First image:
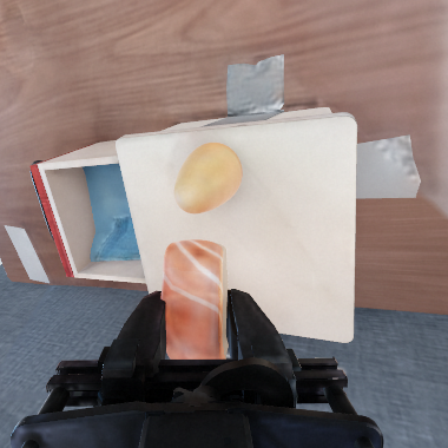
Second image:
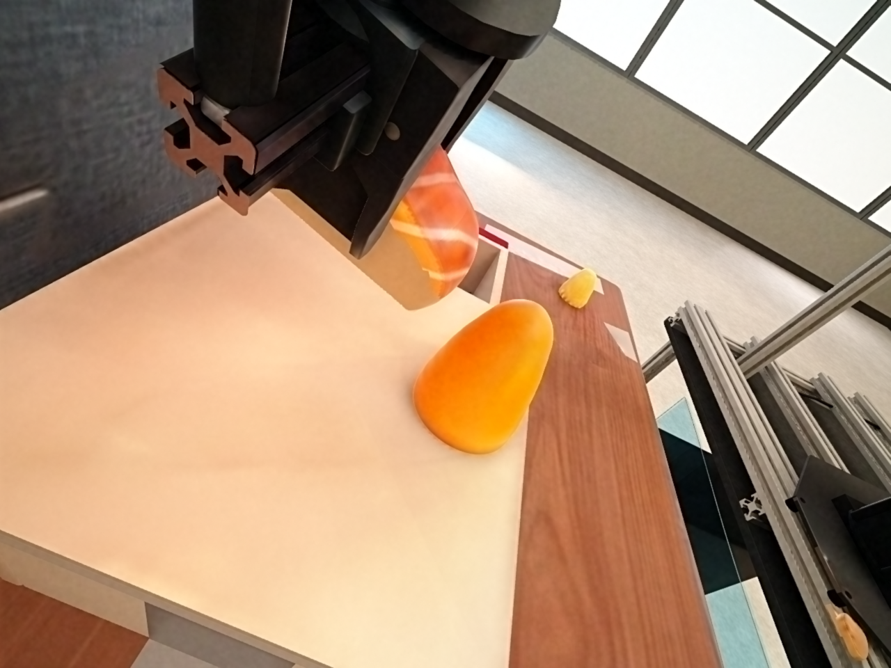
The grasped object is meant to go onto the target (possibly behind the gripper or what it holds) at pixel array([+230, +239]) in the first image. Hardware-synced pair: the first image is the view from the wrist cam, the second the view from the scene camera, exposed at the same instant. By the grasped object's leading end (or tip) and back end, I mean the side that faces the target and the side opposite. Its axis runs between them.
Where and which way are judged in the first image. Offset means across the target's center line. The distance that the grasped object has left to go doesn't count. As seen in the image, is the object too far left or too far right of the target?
Too far left
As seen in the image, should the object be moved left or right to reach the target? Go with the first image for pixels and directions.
Right
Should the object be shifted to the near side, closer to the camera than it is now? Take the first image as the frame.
Yes
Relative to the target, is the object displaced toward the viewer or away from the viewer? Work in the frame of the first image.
Away from the viewer
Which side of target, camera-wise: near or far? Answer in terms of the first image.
Far.
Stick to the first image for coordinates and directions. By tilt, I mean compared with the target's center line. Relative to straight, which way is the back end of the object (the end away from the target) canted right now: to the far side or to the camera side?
Camera side
